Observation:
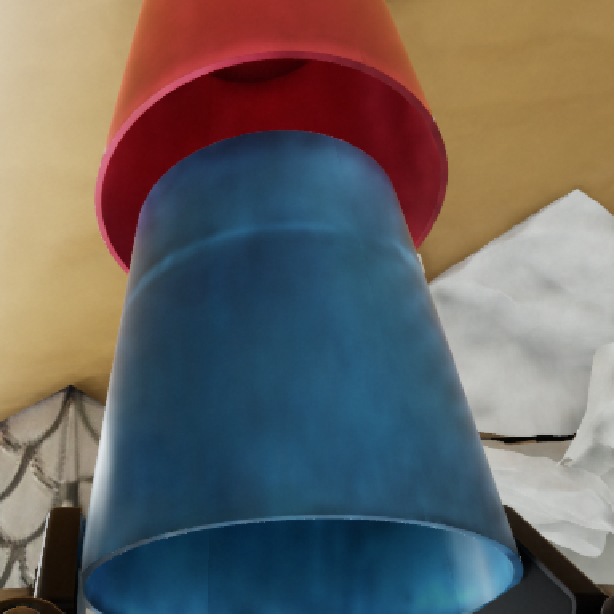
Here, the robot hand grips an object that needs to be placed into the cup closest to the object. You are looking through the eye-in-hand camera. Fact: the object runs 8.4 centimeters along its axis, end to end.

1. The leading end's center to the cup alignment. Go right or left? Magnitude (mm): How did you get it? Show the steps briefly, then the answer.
Leading end at (264, 229), cup at (266, 209)
Gap along the axis ≈ 4.8 mm
Pushed straight in, it lands at (263, 213)
Its miss has a component of 3.0 px left
Scale that way ≈ 4.54 px/mm
Offset = 3.0 / 4.54 = 0.7 mm
So: 0.7 mm right
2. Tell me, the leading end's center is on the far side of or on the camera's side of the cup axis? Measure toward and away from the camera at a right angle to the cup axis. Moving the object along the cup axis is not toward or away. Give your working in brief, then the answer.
Leading end at (264, 229), cup at (266, 209)
Gap along the axis ≈ 4.8 mm
Pushed straight in, it lands at (263, 213)
Its miss has a component of 3.3 px away from the camera
Scale that way ≈ 3.35 px/mm
Offset = 3.3 / 3.35 = 1.0 mm
So: Far side
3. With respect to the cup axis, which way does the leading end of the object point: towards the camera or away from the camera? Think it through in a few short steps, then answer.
Leading end at (264, 229)
50 mm back along its center line: (278, 428)
If it were straight, that would be at (274, 420)
The difference has a component of 9.6 px away from the camera
At about 2.72 px/mm, that's 9.6 / 2.72 = 3.5 mm
Its rear end leans asin(3.5 / 50) = 4° that way, so its leading end points towards the camera
So: Towards
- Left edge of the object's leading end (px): (138, 243)
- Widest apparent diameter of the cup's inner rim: 341 px
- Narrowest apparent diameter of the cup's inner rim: 255 px
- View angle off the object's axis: 49°
